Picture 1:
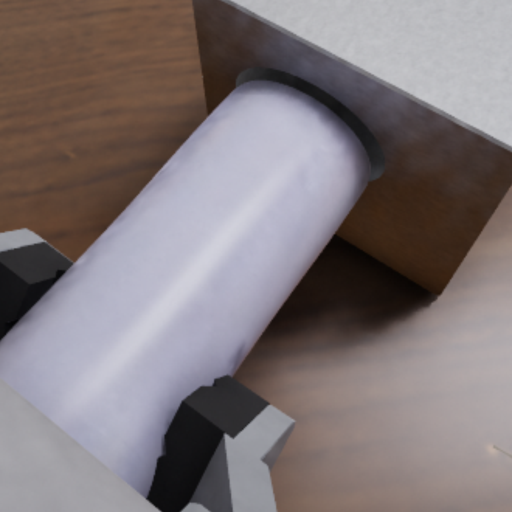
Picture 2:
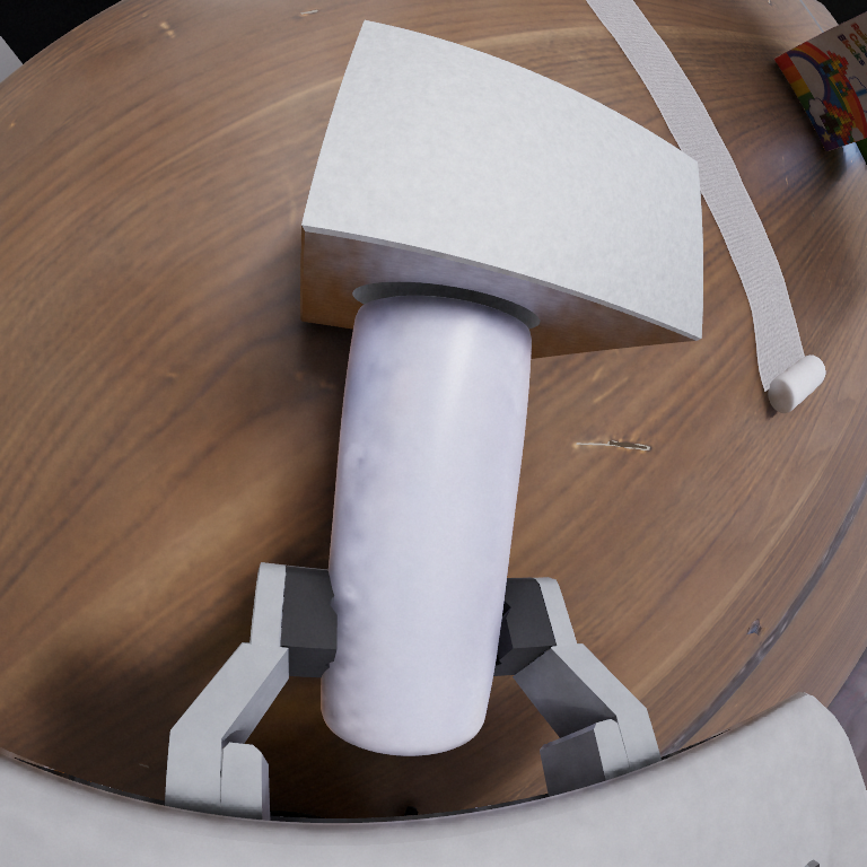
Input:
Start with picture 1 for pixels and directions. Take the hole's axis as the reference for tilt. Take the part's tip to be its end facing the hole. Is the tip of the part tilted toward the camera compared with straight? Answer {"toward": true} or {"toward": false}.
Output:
{"toward": false}

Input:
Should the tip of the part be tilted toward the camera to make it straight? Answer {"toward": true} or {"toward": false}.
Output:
{"toward": true}

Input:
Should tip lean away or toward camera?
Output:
toward
